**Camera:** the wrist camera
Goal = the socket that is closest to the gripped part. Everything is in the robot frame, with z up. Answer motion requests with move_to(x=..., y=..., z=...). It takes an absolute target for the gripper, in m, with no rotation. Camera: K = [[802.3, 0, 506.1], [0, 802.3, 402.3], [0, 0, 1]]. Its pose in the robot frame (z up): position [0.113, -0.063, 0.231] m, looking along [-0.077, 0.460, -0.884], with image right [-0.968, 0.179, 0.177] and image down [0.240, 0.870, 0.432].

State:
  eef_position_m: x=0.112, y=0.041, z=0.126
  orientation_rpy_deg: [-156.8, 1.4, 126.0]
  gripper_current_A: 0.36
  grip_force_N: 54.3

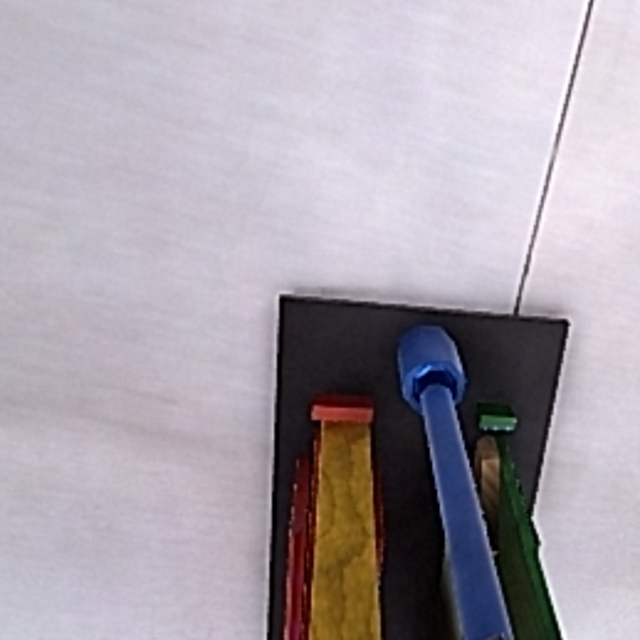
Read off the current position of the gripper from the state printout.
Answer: x=0.112, y=0.041, z=0.126
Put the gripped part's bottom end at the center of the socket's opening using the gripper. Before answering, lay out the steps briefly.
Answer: Now at x=0.112, y=0.041, z=0.126
Move by x=0.000, y=-0.002, z=0.000
x: 0.112 + 0.000 = 0.112
y: 0.041 - 0.002 = 0.039
z: 0.126 + 0.000 = 0.126
So: move_to(x=0.112, y=0.039, z=0.126)
